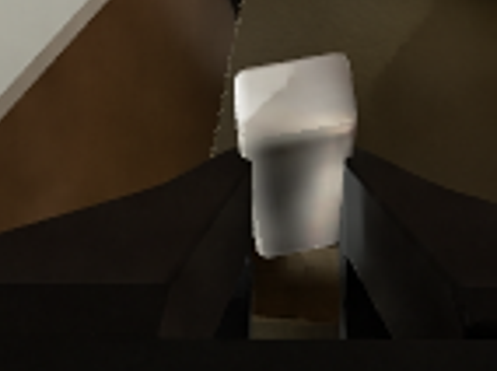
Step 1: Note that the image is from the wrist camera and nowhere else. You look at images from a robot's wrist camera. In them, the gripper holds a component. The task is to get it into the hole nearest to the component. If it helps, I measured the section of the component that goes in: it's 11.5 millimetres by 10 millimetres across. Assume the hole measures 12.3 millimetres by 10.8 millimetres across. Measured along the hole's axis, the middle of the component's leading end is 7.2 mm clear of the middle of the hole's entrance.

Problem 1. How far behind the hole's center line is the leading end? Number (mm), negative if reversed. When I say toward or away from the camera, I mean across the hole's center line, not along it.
3.3
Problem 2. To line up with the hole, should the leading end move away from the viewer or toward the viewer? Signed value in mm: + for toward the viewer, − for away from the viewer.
3.3
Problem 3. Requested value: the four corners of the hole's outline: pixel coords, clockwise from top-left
[247, 240], [345, 248], [338, 323], [235, 314]
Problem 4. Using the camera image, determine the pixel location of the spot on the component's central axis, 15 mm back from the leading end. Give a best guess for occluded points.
[291, 154]
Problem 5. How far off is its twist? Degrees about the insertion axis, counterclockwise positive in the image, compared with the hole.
+12.2
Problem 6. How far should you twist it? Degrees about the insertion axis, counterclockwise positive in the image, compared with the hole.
-12.2
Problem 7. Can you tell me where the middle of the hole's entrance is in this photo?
[291, 280]
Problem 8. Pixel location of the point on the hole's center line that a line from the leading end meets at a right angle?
[291, 246]
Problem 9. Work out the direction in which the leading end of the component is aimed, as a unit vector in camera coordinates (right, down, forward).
[0.01, 0.62, 0.78]
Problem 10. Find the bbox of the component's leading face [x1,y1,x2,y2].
[252, 187, 331, 261]
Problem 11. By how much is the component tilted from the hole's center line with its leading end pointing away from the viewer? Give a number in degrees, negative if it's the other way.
6.7
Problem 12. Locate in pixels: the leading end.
[292, 223]
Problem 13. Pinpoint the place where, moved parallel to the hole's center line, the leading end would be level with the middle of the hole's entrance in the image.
[293, 258]
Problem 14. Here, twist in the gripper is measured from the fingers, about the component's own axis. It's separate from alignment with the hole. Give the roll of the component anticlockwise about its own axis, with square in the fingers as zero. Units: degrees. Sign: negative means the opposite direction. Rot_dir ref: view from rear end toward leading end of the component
6.2
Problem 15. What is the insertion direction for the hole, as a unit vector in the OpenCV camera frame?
[0.02, 0.71, 0.70]
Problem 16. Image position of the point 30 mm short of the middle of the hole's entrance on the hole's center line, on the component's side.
[288, 118]
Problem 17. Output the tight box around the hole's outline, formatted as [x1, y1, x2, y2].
[235, 240, 345, 323]
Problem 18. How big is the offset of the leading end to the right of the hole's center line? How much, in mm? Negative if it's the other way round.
0.2
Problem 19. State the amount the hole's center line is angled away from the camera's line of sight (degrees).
34.1
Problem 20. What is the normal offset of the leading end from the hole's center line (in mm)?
3.3
